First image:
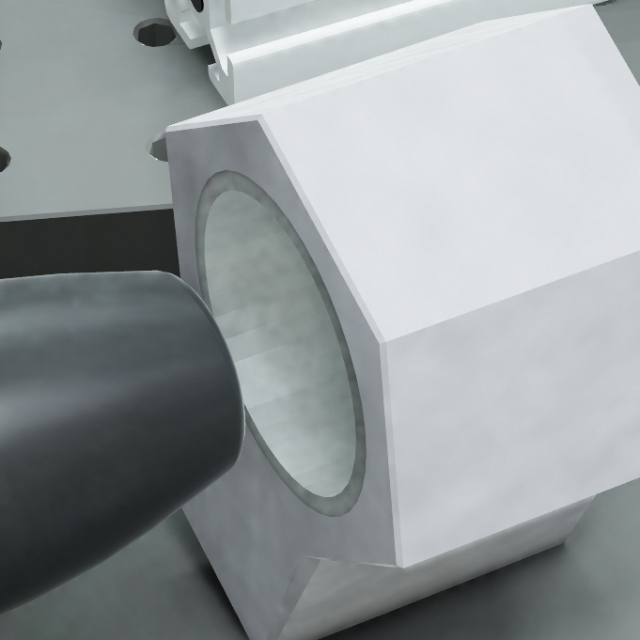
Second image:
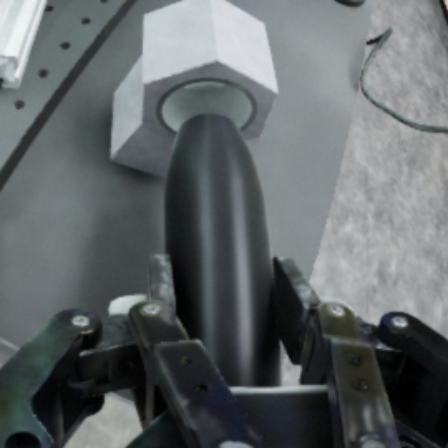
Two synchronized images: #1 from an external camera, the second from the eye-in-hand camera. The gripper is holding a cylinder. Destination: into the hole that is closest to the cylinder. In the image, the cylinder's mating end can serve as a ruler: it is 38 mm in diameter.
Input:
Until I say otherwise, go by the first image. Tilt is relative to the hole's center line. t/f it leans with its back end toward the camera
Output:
true
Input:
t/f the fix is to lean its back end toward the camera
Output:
false
